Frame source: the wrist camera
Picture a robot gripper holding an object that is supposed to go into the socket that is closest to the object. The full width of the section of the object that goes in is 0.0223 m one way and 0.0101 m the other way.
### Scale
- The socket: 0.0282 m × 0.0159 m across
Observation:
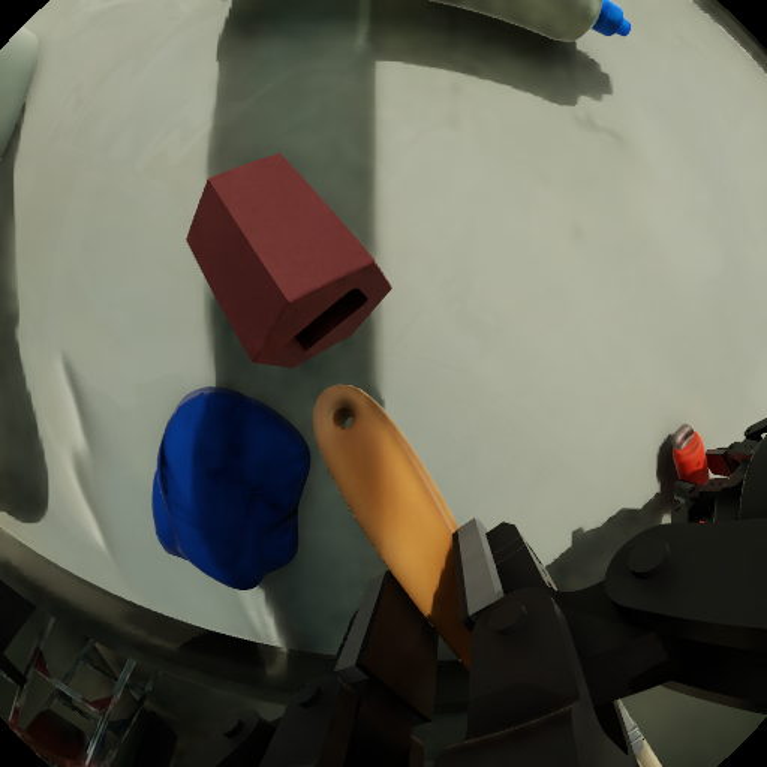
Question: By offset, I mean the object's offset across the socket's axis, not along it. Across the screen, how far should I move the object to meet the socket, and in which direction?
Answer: 11.3 mm to the right
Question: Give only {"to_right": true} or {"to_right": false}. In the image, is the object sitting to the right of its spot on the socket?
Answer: {"to_right": false}
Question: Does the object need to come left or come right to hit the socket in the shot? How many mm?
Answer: Right, 11.3 mm
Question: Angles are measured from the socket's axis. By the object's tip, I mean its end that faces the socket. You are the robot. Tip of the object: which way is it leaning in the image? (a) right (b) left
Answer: a
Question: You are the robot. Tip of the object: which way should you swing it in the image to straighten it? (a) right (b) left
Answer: b
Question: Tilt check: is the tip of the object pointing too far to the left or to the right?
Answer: right
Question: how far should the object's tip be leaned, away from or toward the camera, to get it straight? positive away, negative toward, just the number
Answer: -18°
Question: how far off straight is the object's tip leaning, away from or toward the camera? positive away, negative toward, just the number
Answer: +18°
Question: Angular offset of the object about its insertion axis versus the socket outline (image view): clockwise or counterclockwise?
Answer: clockwise
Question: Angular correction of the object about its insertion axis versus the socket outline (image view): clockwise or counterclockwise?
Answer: counterclockwise
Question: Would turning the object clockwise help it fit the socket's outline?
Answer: No.
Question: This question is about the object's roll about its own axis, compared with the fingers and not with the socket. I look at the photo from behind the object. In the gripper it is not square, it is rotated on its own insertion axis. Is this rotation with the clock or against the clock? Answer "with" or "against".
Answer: with
